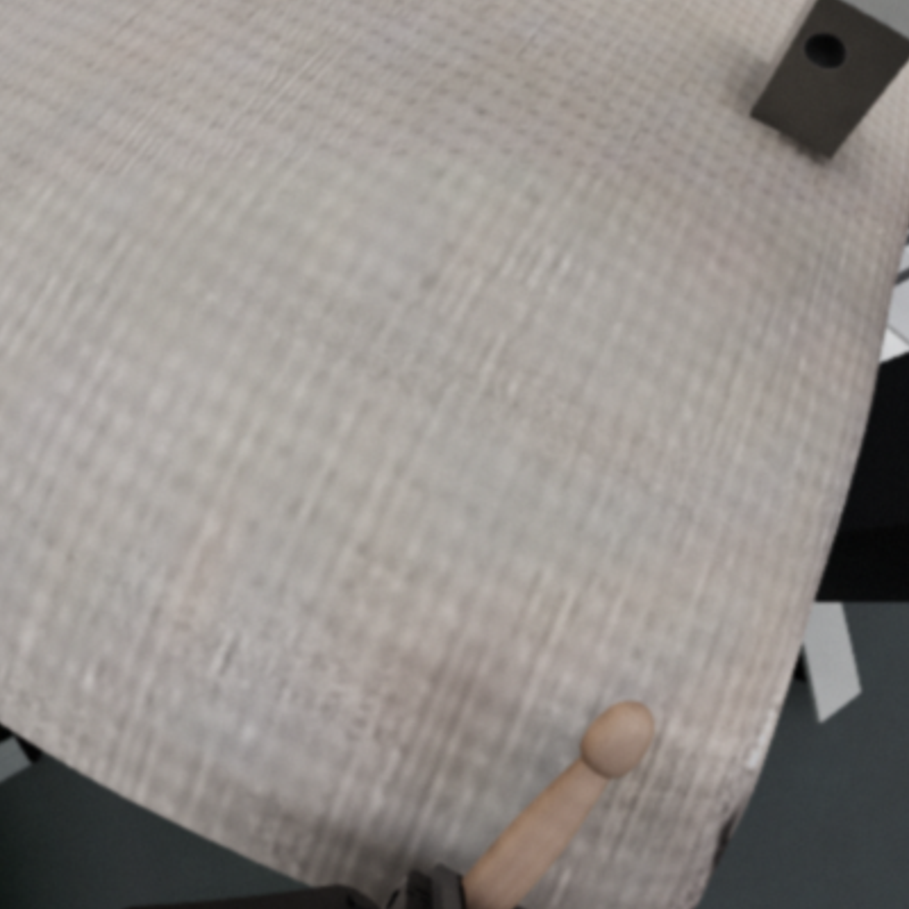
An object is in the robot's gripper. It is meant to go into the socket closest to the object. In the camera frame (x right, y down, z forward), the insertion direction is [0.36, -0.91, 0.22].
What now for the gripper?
Tilt the object's rear end 16.9° to the right and 10.5° toward the viewer, pivoting on its leading end. Shift the object 7.2 mm to the left and 6.7 mm toward the viewer. Then push it straight in.
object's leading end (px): [644, 706]
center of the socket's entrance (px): [825, 51]
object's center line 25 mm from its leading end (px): [578, 788]
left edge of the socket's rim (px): [804, 45]
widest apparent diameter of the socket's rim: 44 px
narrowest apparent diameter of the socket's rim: 33 px
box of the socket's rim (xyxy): [804, 33, 846, 68]
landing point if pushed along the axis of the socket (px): [840, 69]
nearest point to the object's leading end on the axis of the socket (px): [613, 695]
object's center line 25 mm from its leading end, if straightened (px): [604, 808]
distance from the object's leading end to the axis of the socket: 9.8 mm
